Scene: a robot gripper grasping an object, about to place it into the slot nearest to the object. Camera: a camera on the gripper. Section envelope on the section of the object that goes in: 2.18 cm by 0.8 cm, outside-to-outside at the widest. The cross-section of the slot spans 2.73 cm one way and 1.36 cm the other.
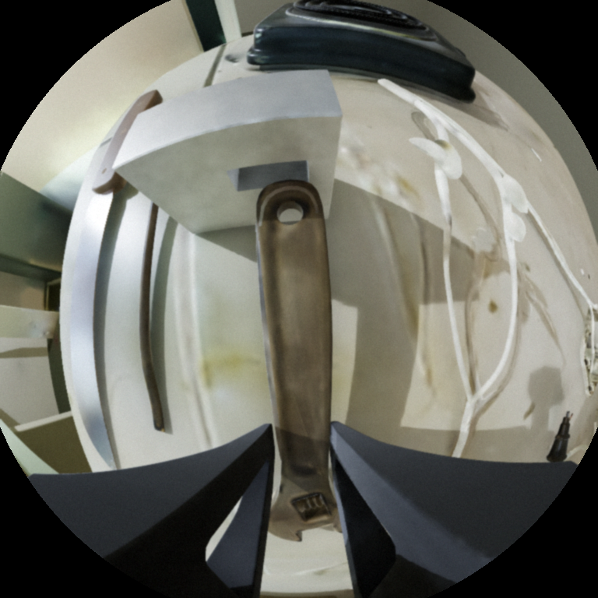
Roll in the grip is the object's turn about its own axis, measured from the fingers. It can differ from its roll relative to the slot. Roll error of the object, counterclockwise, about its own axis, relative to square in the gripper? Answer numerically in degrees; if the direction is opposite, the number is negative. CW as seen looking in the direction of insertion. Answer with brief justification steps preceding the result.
Across its leading end, its midline runs from (269, 185) to (307, 182)
Square in the fingers, that would run from (269, 185) to (307, 183)
So it's rolled about 1° counterclockwise
Final answer: 1
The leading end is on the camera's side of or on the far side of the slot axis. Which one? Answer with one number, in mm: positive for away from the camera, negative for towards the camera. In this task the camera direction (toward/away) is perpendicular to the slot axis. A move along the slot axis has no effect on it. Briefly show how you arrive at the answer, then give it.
Leading end at (288, 184), slot at (269, 176)
Gap along the axis ≈ 2.2 mm
Pushed straight in, it lands at (288, 179)
Its miss has a component of 3.7 px away from the camera
Scale that way ≈ 1.67 px/mm
Offset = 3.7 / 1.67 = 2.2 mm
Final answer: 2.2
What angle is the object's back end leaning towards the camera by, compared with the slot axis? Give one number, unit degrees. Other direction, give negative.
-8
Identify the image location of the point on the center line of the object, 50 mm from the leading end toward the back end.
(295, 328)
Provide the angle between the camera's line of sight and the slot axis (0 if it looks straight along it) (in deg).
52 degrees
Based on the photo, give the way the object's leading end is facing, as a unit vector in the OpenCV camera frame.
[-0.05, -1.00, -0.02]
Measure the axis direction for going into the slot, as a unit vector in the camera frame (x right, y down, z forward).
[-0.05, -0.99, 0.12]
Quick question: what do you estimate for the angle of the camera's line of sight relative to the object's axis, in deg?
61 degrees
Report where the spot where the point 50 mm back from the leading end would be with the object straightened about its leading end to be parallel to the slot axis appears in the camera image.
(295, 330)
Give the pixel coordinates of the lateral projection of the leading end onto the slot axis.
(269, 181)
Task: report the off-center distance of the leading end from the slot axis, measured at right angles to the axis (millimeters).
7.0 mm
